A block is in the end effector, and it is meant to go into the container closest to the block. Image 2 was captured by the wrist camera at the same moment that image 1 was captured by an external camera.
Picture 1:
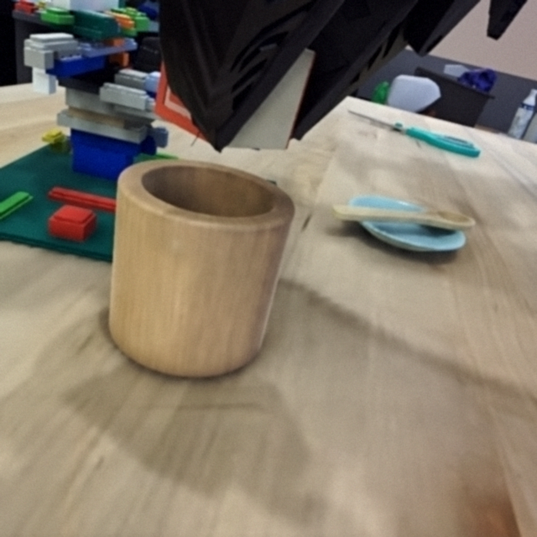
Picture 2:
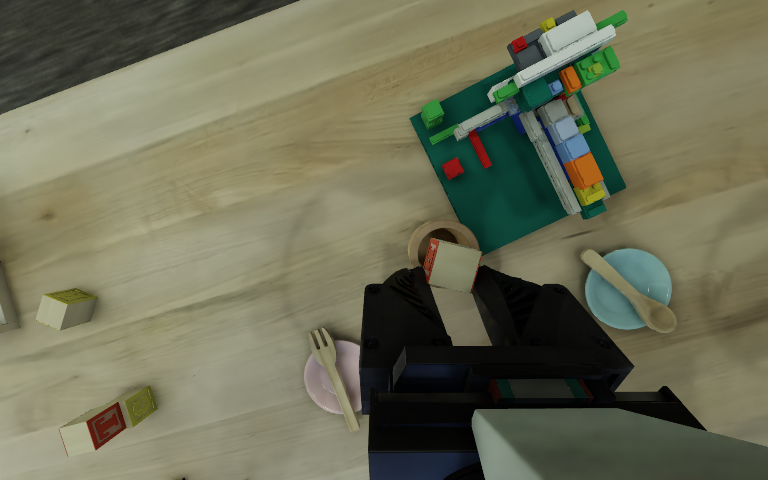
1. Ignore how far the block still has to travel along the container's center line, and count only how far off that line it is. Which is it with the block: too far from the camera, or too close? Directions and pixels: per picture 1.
Too close to the camera, 3.8 mm.

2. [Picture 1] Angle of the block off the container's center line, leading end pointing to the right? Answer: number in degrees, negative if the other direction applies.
-4

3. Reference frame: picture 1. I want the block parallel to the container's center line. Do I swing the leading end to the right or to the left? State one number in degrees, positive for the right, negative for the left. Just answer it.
4

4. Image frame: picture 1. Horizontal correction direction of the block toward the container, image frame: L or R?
L

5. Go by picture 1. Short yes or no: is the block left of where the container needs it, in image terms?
No

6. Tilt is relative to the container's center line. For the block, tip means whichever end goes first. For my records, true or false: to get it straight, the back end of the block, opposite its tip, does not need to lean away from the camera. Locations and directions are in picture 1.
True

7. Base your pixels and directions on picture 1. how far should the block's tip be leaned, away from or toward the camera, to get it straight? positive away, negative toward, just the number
+2°

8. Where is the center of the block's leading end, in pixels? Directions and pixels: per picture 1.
(221, 132)

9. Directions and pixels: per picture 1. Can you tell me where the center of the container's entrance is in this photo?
(210, 187)

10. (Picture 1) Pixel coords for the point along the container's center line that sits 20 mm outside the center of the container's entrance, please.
(220, 127)

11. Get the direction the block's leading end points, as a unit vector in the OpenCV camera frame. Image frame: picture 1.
[-0.28, 0.86, 0.43]

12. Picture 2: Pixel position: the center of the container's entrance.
(444, 254)

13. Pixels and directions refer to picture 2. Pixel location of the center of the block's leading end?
(445, 260)

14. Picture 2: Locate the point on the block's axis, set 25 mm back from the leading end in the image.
(453, 266)

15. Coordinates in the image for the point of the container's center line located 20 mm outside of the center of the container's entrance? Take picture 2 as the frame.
(449, 257)

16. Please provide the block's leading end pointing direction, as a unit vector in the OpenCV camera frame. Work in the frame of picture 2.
[0.00, -0.09, 1.00]

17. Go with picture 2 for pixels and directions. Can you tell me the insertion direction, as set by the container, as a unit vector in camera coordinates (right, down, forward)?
[0.06, -0.05, 1.00]

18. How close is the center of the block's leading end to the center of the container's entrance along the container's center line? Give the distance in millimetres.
19.6 mm

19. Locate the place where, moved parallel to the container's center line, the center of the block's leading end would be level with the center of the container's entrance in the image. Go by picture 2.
(441, 257)

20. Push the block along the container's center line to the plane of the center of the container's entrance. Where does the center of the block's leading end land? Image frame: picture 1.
(212, 192)

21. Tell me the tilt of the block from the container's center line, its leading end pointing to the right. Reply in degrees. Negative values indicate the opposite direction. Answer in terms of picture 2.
-4

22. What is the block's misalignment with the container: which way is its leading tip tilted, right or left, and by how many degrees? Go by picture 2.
Left, 4 degrees
